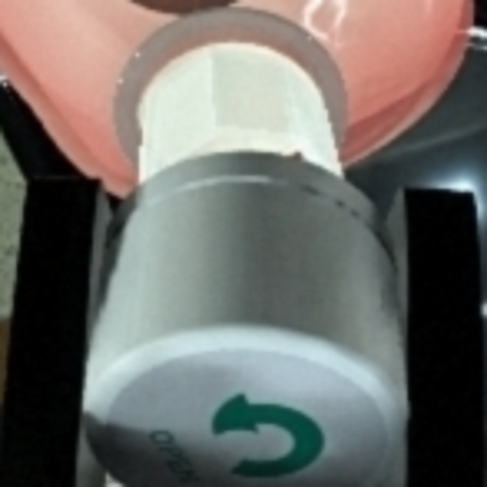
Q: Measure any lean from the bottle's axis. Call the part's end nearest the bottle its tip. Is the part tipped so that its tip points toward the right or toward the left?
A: Its tip points toward the right.
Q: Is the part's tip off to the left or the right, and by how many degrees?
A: The right, 4°
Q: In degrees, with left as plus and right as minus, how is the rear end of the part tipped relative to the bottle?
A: +4°
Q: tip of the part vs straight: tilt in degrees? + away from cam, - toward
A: -4°
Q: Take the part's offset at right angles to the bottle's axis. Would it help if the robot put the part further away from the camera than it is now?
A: Yes
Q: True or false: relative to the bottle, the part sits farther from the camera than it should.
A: False
